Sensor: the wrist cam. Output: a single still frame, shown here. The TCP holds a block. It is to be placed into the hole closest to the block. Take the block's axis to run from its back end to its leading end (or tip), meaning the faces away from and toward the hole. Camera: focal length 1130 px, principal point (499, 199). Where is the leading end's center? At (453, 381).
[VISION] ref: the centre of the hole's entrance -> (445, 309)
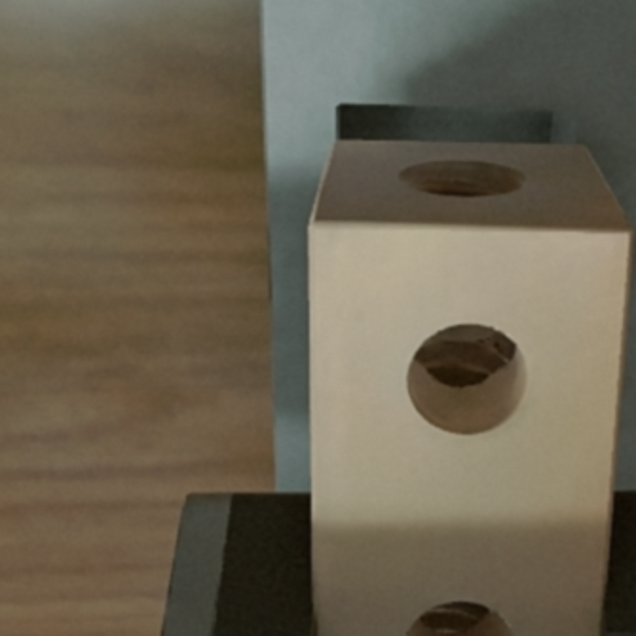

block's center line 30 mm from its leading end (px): (463, 520)
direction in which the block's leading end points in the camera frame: [-0.07, -0.30, 0.95]
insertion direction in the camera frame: [-0.09, -0.50, 0.86]

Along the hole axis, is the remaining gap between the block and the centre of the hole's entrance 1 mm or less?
no
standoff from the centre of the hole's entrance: 17.7 mm
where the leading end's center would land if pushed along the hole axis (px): (446, 298)

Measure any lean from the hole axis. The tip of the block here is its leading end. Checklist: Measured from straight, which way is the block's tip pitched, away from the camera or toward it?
The tip is pitched 13° away from the camera.

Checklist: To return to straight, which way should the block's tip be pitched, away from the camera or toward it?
The tip should be pitched 13° toward the camera.

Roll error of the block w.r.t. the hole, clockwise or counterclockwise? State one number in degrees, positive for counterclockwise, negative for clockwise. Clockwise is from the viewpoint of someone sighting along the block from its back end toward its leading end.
1

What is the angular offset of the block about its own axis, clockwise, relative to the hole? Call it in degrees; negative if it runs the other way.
-1

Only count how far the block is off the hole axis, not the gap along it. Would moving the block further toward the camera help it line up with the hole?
No

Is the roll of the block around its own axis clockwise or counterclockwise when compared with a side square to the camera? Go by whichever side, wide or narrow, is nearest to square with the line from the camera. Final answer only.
clockwise
